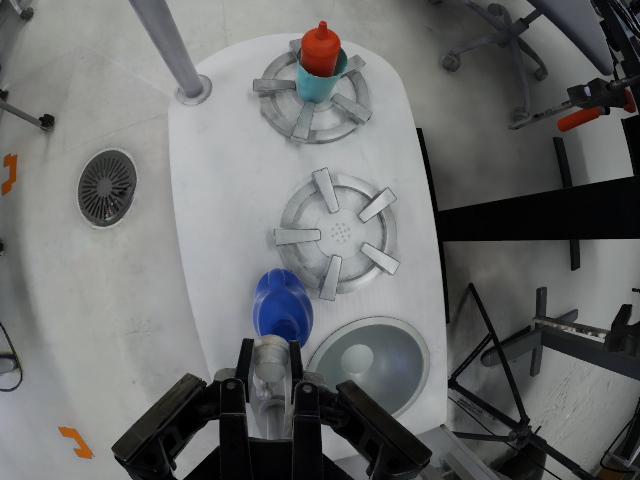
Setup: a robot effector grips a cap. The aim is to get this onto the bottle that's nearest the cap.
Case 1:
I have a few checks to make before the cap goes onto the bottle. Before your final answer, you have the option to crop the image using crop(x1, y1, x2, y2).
crop(220, 290, 320, 390)
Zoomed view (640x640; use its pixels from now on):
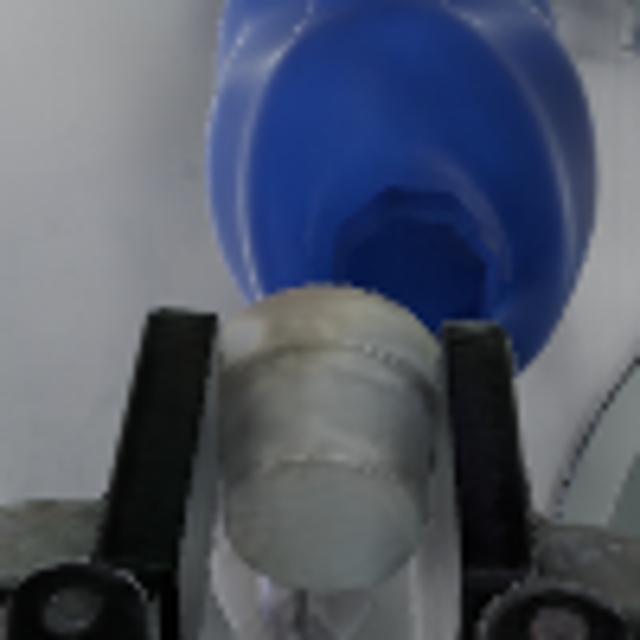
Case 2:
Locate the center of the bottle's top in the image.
(415, 287)
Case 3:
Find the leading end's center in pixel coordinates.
(328, 375)
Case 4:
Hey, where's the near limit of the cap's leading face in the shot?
(321, 280)
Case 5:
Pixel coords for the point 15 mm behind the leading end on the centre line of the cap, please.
(324, 469)
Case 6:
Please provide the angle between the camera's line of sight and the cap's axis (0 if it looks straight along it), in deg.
39
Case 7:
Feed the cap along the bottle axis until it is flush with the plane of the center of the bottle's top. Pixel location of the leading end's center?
(329, 327)
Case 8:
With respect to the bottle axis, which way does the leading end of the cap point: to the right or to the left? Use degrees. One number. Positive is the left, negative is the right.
-2
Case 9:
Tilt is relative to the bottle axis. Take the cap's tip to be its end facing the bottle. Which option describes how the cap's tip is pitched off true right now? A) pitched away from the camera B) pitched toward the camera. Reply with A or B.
B
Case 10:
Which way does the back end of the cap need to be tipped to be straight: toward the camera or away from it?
The back end needs to be tipped toward the camera.
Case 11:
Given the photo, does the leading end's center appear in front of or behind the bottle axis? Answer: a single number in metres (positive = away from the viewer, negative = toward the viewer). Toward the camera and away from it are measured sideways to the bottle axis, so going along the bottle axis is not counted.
0.0046
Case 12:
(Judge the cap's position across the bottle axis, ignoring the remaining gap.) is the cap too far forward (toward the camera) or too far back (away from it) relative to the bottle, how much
too far back, 4.6 mm
